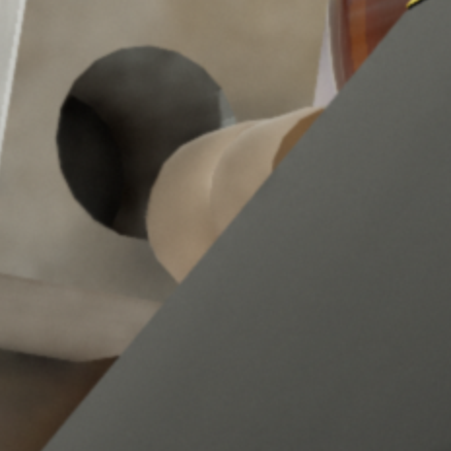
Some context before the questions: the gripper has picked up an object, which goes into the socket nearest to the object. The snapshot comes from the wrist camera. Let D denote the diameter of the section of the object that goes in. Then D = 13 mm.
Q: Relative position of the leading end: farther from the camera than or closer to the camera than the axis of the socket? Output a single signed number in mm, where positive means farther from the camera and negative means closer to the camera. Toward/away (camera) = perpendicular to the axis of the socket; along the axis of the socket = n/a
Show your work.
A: Leading end at (200, 224), socket at (149, 142)
Gap along the axis ≈ 1.7 mm
Pushed straight in, it lands at (191, 226)
Its miss has a component of 19.3 px farther from the camera
Scale that way ≈ 11.82 px/mm
Offset = 19.3 / 11.82 = 1.6 mm
=> 1.6
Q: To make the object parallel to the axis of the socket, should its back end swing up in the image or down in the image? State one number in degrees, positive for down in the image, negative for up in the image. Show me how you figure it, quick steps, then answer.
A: Leading end at (200, 224)
10 mm back along its center line: (253, 210)
If it were straight, that would be at (254, 211)
The difference has a component of 1.0 px up in the image
At about 13.29 px/mm, that's 1.0 / 13.29 = 0.1 mm
Its back end leans asin(0.1 / 10) = 1° that way, so its leading end points down in the image
=> 1
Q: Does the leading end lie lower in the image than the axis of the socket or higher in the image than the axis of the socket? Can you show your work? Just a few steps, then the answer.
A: Leading end at (200, 224), socket at (149, 142)
Gap along the axis ≈ 1.7 mm
Pushed straight in, it lands at (191, 226)
Its miss has a component of 92.3 px down in the image
Scale that way ≈ 12.76 px/mm
Offset = 92.3 / 12.76 = 7.2 mm
=> Lower
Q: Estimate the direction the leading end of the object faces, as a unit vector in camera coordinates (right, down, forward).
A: [-0.52, 0.17, 0.84]
